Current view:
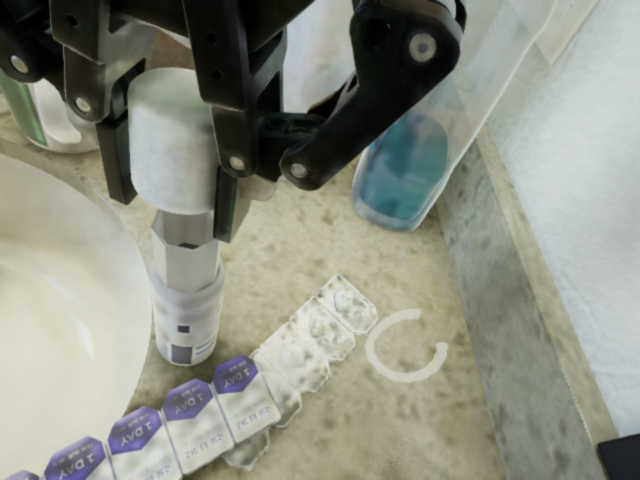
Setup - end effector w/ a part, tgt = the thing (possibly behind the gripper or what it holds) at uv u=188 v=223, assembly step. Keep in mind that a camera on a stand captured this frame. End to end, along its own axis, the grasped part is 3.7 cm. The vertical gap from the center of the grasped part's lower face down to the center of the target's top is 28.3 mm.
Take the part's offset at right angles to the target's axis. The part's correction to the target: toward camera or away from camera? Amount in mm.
Away from camera, 4 mm.

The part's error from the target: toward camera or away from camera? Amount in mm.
Toward camera, 4 mm.

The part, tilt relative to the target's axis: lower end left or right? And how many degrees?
left, 2.5°

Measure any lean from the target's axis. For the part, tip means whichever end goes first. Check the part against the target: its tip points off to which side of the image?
Left

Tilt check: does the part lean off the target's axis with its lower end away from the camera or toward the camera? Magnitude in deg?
toward, 4.3°

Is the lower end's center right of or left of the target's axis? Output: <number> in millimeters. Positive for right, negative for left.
-2

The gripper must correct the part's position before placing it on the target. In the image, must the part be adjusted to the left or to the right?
To the right
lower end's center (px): [183, 183]
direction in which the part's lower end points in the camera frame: [-0.27, 0.65, 0.71]
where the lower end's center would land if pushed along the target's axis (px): [183, 230]
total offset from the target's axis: 4 mm
